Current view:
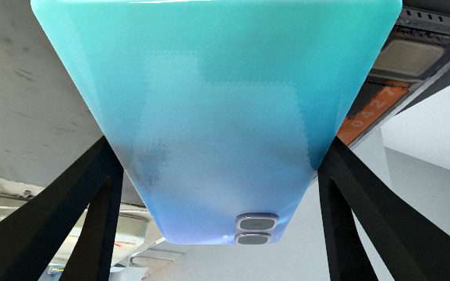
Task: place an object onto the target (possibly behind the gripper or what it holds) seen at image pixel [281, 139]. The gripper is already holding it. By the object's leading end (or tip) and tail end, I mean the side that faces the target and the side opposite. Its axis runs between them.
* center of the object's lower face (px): (221, 184)
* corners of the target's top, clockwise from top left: (228, 60), (412, 90), (309, 181), (204, 168)
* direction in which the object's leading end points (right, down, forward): [0.00, -0.85, 0.53]
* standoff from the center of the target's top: 22.7 mm
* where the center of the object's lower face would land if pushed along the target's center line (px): (225, 136)
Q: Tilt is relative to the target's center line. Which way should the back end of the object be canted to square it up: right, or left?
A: It should be canted left.
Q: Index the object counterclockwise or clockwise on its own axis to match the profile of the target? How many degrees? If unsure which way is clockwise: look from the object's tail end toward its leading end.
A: 9 degrees clockwise
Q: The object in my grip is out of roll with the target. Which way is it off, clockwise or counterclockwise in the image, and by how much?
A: Counterclockwise, by 9°.
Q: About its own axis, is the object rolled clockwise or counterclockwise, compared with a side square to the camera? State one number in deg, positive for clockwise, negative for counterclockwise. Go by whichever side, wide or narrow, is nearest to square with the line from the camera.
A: -1
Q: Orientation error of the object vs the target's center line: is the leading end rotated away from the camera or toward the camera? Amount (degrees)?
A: 6 degrees away
